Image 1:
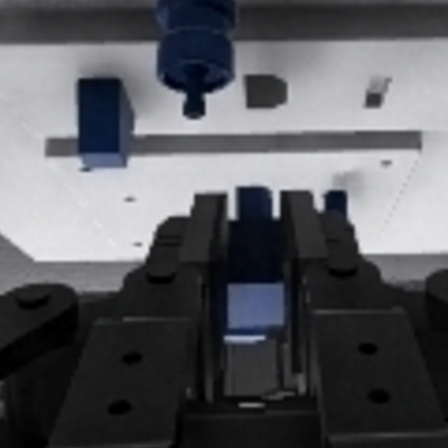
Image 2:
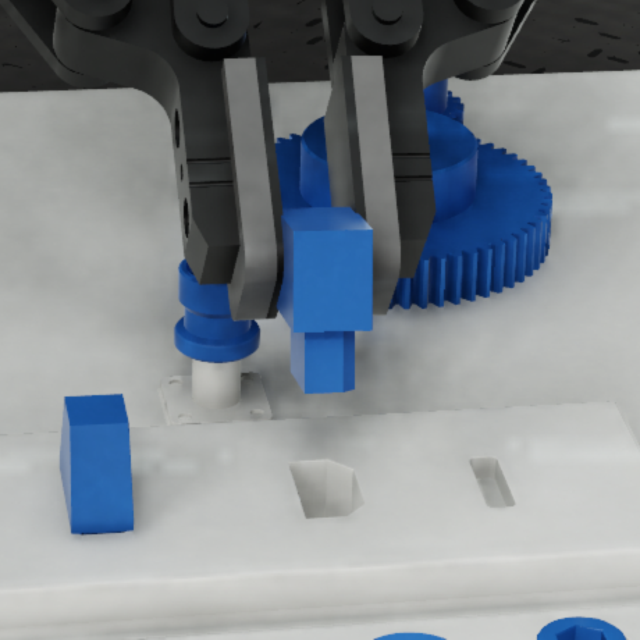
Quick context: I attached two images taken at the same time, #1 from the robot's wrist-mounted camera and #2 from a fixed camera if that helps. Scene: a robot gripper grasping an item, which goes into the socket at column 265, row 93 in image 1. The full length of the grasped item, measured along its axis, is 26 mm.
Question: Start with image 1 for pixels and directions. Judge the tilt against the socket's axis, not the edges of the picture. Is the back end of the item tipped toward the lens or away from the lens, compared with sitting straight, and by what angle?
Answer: Toward the lens, 15°

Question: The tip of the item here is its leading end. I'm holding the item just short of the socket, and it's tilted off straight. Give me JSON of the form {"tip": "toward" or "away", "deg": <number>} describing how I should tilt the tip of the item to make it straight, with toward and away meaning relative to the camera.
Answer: {"tip": "toward", "deg": 15}

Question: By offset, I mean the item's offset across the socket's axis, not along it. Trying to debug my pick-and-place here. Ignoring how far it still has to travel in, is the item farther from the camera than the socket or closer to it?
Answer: Farther

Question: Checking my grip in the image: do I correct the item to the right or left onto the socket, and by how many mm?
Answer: Right, 2.8 mm

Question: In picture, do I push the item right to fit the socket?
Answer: Yes
